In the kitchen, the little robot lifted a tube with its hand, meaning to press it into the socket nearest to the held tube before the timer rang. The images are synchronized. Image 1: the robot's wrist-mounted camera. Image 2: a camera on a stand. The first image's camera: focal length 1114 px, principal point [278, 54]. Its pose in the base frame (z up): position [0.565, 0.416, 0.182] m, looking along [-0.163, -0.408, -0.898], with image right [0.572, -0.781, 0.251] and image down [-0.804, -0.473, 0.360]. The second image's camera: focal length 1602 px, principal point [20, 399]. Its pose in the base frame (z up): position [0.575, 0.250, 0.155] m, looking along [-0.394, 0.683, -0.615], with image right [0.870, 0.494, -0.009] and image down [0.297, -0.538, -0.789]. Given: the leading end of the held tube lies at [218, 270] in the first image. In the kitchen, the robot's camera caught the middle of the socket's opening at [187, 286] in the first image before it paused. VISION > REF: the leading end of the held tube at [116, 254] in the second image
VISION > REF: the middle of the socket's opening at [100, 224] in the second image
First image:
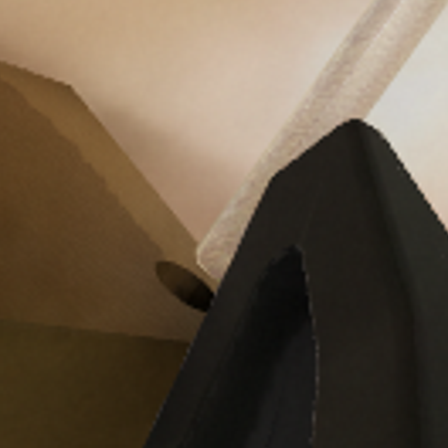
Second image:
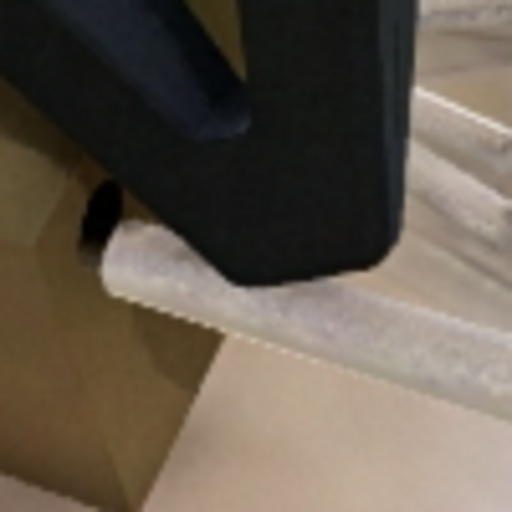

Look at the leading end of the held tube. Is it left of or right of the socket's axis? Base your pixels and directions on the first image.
right
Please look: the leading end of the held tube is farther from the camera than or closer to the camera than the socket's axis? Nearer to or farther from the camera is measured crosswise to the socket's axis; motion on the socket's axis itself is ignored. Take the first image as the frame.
farther
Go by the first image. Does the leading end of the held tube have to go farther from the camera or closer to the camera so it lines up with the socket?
closer
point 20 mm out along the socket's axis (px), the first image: [292, 142]
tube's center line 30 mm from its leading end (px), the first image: [374, 51]
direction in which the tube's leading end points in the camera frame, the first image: [-0.57, 0.81, 0.14]
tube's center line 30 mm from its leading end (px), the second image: [442, 358]
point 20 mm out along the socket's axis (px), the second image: [308, 284]
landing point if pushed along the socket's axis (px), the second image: [88, 246]
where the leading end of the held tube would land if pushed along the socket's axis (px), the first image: [203, 290]
